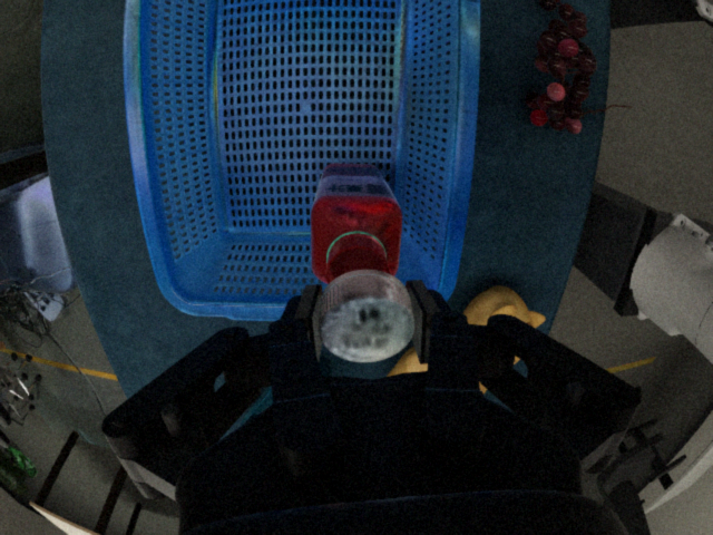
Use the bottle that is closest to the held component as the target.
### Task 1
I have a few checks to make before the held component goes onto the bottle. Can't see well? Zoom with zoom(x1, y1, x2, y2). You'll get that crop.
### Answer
zoom(220, 180, 420, 380)
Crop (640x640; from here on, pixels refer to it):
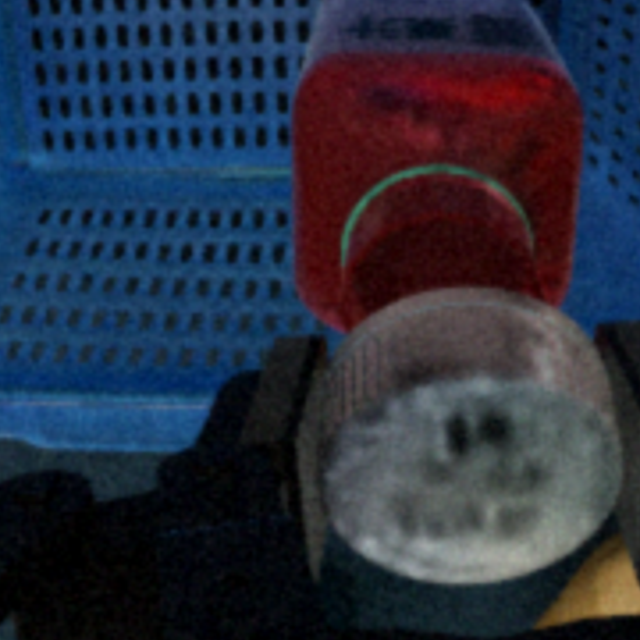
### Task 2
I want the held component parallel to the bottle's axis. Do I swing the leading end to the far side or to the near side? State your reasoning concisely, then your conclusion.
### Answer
Leading end at (464, 405)
10 mm back along its center line: (468, 455)
If it were straight, that would be at (468, 447)
The difference has a component of 8.4 px to the far side
At about 6.16 px/mm, that's 8.4 / 6.16 = 1.4 mm
Its tail end leans asin(1.4 / 10) = 8° that way, so its leading end points to the near side
So: Far side
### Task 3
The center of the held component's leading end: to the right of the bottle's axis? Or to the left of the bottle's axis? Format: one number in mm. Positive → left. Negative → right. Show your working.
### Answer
Leading end at (464, 405), bottle at (441, 305)
Gap along the axis ≈ 33.3 mm
Pushed straight on, it lands at (453, 292)
Its miss has a component of 13.1 px right
Scale that way ≈ 6.06 px/mm
Offset = 13.1 / 6.06 = 2.2 mm
So: -2.2
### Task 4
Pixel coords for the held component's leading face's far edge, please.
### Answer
(472, 504)
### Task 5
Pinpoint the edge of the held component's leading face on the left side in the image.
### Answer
(320, 416)
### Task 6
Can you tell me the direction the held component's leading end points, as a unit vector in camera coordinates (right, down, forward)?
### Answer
[-0.04, -0.57, 0.82]
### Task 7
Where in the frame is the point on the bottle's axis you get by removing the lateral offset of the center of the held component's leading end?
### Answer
(449, 419)
